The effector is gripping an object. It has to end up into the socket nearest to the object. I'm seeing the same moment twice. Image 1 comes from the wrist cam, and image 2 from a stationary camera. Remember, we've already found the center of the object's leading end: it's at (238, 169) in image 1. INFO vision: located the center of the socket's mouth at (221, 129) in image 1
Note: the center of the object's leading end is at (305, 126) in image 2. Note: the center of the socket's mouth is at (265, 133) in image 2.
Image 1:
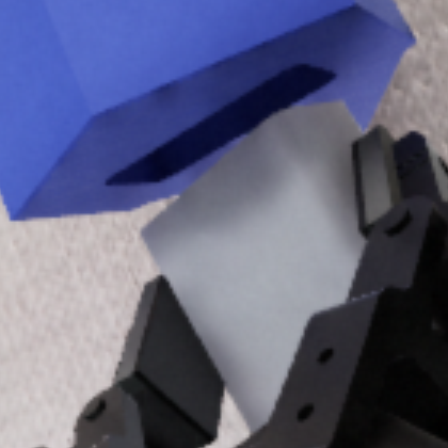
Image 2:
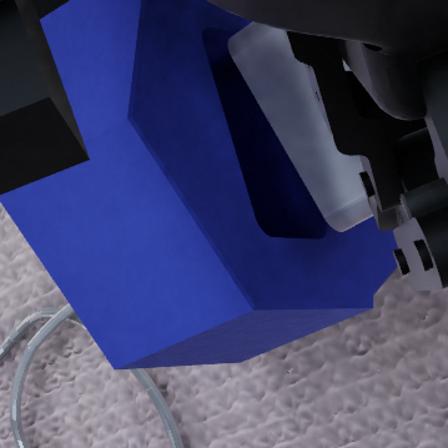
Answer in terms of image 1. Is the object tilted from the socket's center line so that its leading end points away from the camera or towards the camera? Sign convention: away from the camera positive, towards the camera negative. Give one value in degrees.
3
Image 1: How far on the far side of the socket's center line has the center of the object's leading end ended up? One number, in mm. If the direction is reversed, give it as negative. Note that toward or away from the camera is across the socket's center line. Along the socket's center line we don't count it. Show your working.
Image 1: leading end at (238, 169), socket at (221, 129)
Image 2: leading end at (305, 126), socket at (265, 133)
Let g be the gap along the axis, d the offset away from image 1's camera, and s the offset to the right in image 1
s ≈ -0.4 mm
In image 1 it looks 9.3 mm out along the axis: 0.97 g + 0.23 d = 9.3
In image 2 it looks 2.7 mm across the axis (down is positive): 0.65 d - 0.76 s = 2.7
Solving: g = 8.7 mm, d = 3.7 mm
So: 3.7
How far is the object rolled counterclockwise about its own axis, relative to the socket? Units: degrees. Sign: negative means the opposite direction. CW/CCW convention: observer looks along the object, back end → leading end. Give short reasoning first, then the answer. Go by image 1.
Across its leading end, its midline runs from (172, 226) to (316, 103)
Matched to the socket, that would run from (154, 229) to (331, 103)
So it's rolled about 16° counterclockwise
So: 16
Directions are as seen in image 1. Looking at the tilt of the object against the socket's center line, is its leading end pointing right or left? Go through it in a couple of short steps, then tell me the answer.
Leading end at (238, 169)
30 mm back along its center line: (310, 292)
If it were straight, that would be at (301, 297)
The difference has a component of 10.5 px right
At about 4.85 px/mm, that's 10.5 / 4.85 = 2.2 mm
Its back end leans asin(2.2 / 30) = 4° that way, so its leading end points left
So: left
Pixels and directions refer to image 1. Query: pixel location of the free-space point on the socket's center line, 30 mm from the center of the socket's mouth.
(284, 258)
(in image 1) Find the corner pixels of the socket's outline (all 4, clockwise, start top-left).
(96, 185), (298, 61), (342, 75), (161, 183)
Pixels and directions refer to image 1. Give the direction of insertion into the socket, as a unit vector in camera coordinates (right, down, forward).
[-0.44, -0.87, 0.20]
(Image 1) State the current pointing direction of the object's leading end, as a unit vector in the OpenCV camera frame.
[-0.50, -0.83, 0.25]
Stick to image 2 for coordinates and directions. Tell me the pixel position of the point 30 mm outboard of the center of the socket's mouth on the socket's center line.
(373, 78)
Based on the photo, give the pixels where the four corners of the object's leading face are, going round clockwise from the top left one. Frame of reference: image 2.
(221, 39), (278, 23), (386, 208), (334, 236)
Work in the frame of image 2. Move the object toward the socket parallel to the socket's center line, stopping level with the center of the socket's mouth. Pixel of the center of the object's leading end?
(275, 141)
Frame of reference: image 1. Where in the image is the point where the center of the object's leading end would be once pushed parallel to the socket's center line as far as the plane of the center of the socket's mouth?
(221, 133)
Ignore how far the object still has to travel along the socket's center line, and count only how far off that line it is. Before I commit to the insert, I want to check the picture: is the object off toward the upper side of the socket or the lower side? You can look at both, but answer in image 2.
It's off toward the lower side in the picture.
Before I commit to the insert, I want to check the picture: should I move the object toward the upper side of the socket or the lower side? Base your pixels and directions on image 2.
Move it toward the upper side in the picture.
